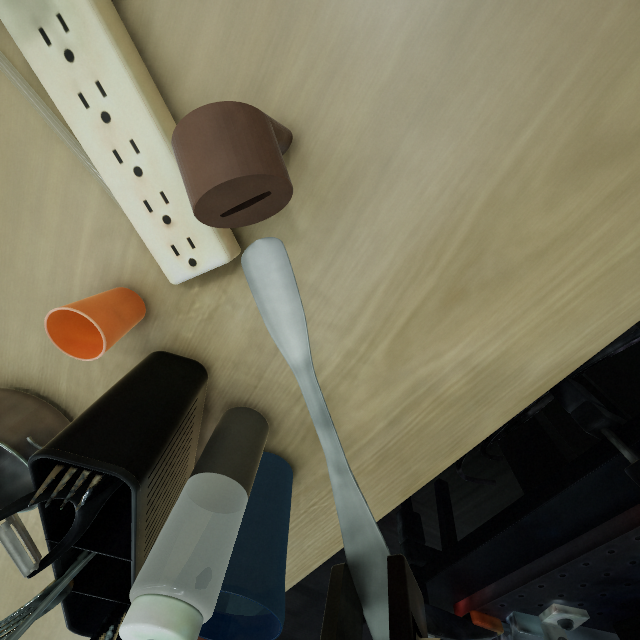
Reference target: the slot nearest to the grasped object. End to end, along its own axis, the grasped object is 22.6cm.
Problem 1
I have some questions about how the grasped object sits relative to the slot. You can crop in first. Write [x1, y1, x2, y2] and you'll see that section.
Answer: [140, 60, 470, 390]
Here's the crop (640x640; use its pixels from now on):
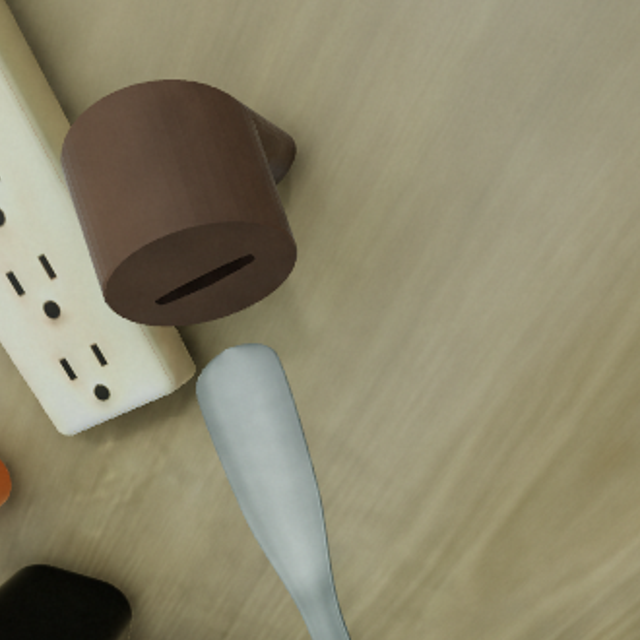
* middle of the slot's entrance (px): x=205, y=281
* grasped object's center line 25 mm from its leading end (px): x=263, y=448
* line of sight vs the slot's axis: 64°
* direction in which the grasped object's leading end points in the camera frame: [-0.34, -0.94, 0.08]
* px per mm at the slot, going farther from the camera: 2.1

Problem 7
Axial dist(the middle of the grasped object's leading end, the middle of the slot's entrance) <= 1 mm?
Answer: no
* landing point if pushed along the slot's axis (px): x=207, y=288

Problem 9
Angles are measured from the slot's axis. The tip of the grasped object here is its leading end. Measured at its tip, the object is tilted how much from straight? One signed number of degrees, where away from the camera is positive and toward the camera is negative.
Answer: +2°

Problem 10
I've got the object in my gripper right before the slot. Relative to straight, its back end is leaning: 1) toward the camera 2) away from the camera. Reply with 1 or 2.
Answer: 1

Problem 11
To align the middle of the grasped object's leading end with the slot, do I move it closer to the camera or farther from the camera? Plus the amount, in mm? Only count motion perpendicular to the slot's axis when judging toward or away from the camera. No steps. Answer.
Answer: 4.1 mm closer

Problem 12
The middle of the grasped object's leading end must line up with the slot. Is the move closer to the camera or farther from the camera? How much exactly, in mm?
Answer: 4.1 mm closer

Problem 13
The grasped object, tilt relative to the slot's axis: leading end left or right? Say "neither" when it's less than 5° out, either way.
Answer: neither
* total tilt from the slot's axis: 2°
